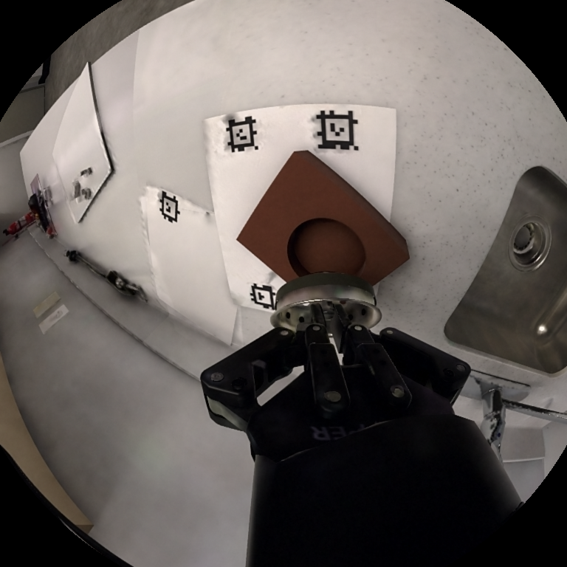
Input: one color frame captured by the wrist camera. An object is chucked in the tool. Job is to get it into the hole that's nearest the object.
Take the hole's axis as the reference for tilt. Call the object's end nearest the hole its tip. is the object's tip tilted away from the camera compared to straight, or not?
no

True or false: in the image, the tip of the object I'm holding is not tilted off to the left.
False

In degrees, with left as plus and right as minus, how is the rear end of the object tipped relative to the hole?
-24°

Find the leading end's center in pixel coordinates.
(324, 285)

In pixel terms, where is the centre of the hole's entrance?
(325, 256)

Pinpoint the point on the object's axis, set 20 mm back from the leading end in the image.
(325, 308)

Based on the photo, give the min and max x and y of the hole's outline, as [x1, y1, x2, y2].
[287, 217, 365, 290]

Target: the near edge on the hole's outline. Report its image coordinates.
(340, 221)

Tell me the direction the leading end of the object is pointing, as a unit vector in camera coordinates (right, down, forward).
[0.04, -0.87, 0.49]

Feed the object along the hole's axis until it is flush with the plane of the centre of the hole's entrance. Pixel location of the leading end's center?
(335, 259)
